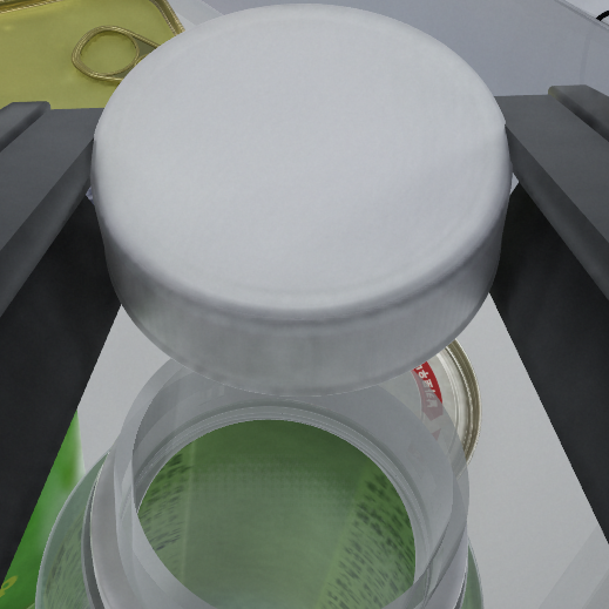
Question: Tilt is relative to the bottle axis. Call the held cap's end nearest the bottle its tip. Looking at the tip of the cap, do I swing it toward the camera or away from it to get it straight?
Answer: Toward
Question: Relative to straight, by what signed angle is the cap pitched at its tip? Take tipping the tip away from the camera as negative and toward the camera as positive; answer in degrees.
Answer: -3°
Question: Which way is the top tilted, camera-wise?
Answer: Toward the camera.
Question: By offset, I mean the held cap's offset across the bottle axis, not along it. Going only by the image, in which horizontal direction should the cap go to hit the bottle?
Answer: Rightward
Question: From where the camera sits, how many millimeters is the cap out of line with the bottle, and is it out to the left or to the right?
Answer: 4.1 mm, to the left
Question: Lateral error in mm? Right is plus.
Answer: -4.1 mm
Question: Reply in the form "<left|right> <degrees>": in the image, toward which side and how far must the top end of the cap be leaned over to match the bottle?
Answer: right 7
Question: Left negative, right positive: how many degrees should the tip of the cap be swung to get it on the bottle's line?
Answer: -7°
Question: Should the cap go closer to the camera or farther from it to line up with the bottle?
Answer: Closer
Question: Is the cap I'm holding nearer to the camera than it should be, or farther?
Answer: It's farther than it should be.
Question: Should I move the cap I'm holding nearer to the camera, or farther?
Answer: I should move it nearer.
